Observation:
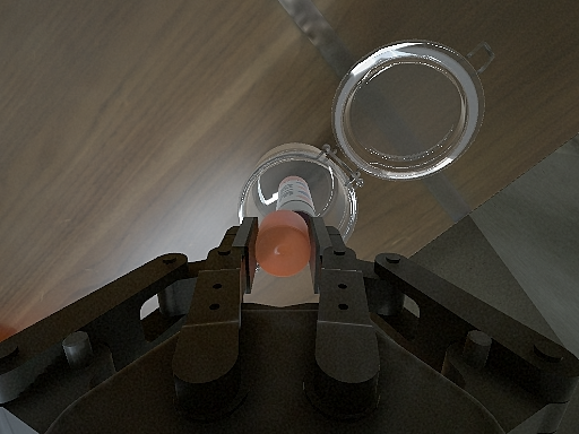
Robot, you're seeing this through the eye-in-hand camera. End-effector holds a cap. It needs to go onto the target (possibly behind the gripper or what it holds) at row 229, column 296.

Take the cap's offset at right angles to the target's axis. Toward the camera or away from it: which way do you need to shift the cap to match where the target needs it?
Away
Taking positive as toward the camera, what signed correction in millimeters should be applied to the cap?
-3 mm
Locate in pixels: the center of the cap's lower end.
(283, 233)
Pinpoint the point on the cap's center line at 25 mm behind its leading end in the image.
(282, 252)
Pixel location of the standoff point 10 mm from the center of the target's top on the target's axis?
(297, 236)
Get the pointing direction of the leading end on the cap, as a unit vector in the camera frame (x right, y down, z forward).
[-0.01, -0.32, 0.95]
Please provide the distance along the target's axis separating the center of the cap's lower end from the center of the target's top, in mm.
12 mm
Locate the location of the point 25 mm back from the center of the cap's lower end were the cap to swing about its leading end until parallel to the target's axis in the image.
(282, 252)
